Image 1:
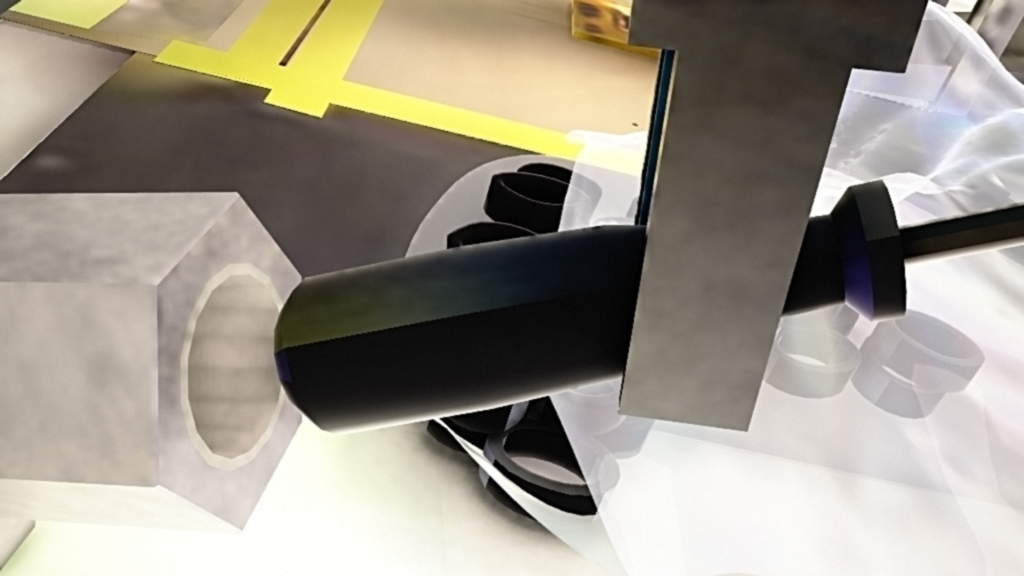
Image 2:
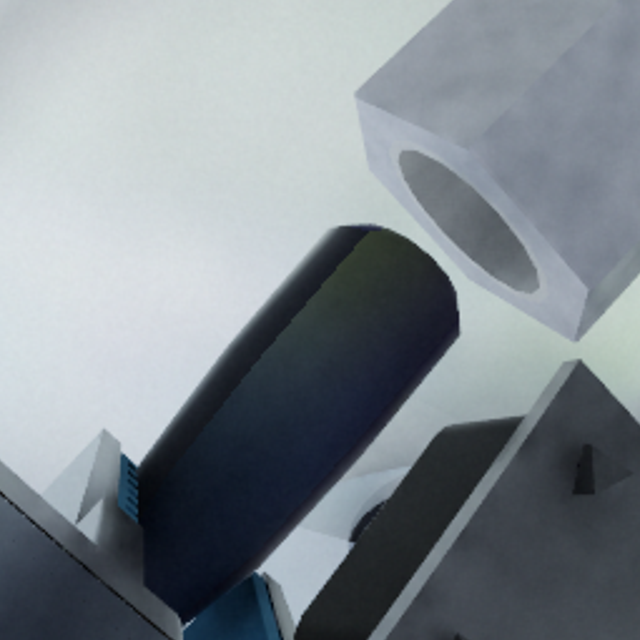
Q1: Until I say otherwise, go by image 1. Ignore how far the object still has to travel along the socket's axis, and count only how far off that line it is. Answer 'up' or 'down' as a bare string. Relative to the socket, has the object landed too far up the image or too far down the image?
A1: up
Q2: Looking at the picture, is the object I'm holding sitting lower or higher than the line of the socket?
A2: higher
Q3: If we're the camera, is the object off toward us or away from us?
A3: toward us
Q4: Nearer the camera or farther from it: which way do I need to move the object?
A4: Farther from it.
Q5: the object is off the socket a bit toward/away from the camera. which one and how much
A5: toward, 4.6 mm
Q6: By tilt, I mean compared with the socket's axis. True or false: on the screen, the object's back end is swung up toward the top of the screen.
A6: True
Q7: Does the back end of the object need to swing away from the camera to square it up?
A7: Yes
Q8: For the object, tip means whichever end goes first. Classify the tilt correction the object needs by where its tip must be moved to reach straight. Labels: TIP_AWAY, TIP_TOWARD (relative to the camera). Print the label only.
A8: TIP_TOWARD
